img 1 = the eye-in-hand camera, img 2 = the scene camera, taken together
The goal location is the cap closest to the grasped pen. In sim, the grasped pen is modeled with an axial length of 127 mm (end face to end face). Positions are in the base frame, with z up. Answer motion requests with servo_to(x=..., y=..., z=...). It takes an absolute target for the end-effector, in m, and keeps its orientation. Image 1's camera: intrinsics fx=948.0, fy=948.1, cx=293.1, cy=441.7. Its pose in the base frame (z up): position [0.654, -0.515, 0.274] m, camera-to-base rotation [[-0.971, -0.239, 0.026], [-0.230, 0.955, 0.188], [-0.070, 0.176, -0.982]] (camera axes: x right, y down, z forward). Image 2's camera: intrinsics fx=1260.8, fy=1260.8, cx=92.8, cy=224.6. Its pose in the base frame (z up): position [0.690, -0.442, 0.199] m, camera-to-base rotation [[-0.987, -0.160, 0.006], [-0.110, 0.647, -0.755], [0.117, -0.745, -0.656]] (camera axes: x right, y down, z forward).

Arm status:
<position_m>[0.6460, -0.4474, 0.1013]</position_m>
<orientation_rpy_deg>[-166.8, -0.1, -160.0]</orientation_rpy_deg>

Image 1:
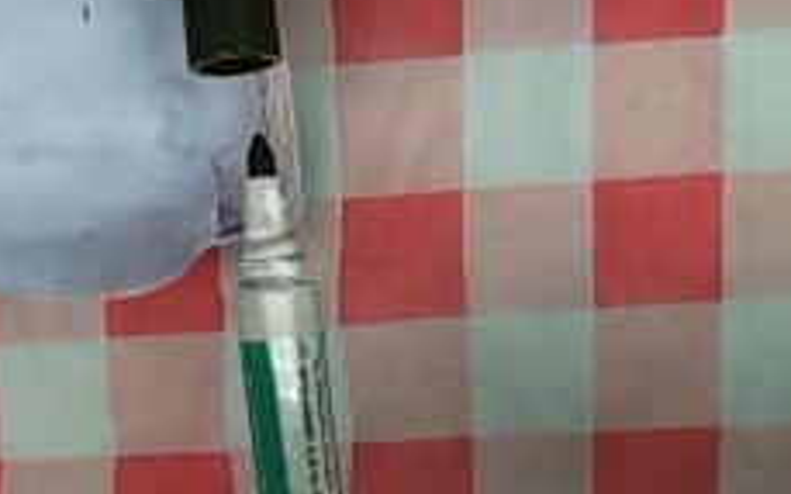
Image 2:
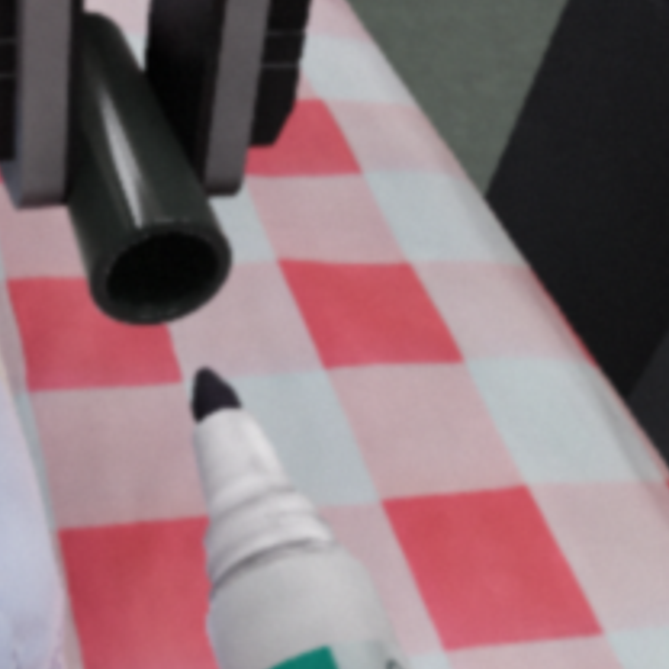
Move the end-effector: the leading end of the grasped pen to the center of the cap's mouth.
servo_to(x=0.6516, y=-0.4571, z=0.1051)
